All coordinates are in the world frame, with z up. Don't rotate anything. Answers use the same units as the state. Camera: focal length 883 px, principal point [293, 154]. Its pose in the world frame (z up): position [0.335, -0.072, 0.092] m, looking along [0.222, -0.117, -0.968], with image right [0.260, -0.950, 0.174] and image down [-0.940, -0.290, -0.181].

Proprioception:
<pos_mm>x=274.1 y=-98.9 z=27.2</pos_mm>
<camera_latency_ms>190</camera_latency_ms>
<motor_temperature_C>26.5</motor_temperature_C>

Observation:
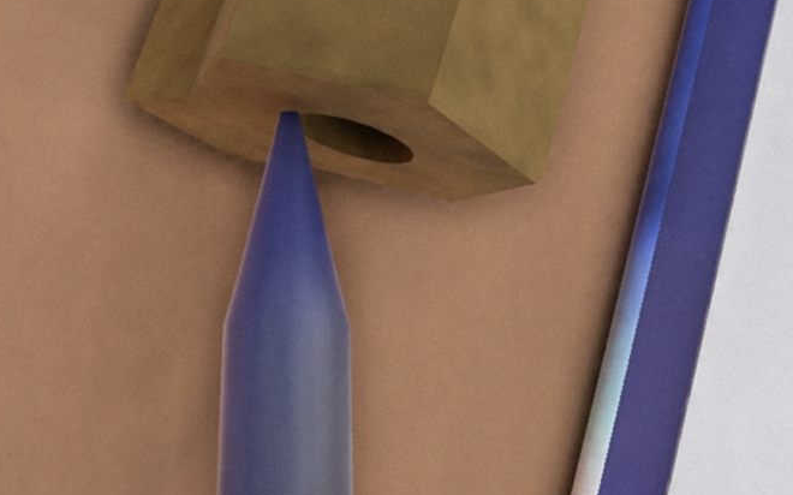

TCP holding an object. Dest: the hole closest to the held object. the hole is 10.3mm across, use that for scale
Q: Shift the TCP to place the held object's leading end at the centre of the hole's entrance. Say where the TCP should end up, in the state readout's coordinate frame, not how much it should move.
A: x=274.7 y=-104.8 z=23.0

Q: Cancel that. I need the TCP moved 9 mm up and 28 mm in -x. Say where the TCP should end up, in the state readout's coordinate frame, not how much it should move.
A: x=246.1 y=-98.9 z=36.2
